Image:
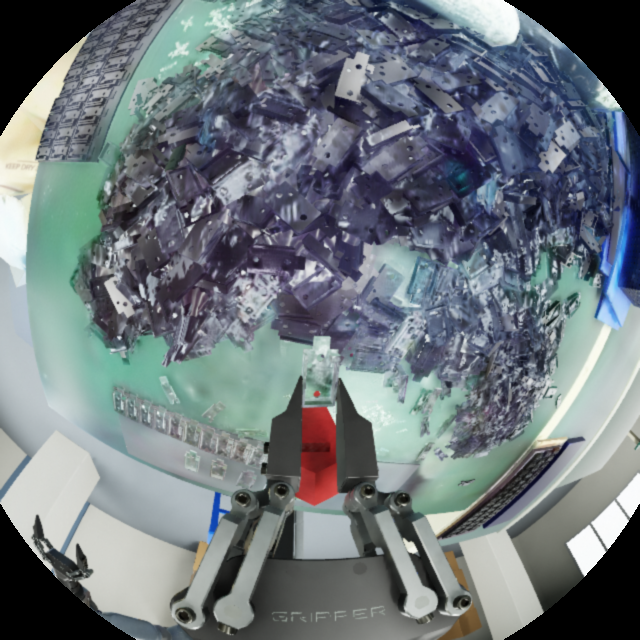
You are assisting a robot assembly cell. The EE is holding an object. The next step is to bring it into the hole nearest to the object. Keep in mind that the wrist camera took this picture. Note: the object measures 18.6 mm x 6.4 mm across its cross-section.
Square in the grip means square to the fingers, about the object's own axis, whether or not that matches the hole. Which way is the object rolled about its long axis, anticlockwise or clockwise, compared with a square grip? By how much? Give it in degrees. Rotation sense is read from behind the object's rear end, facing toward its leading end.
10° anticlockwise

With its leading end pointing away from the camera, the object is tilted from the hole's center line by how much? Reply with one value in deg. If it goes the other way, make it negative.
-12

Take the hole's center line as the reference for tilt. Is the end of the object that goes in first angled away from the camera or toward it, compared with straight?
toward

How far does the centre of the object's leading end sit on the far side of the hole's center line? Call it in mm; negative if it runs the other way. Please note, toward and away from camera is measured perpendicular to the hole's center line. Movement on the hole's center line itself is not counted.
3

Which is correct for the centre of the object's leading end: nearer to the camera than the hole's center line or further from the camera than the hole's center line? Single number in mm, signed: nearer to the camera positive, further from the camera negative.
-3

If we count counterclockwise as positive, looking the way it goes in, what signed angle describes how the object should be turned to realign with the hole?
-10°

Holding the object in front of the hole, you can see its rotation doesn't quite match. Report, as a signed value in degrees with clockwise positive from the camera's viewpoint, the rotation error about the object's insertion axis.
-10 degrees

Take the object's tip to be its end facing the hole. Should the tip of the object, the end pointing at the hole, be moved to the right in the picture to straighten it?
Yes

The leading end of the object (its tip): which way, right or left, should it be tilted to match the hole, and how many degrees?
Right, 3°
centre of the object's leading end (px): [317, 404]
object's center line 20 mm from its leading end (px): [320, 370]
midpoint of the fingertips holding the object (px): [318, 378]
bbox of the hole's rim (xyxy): [297, 442, 331, 451]
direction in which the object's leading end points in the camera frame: [-0.09, 0.99, 0.14]
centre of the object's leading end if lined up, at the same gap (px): [315, 408]
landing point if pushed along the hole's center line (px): [316, 443]
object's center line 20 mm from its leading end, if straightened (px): [318, 374]
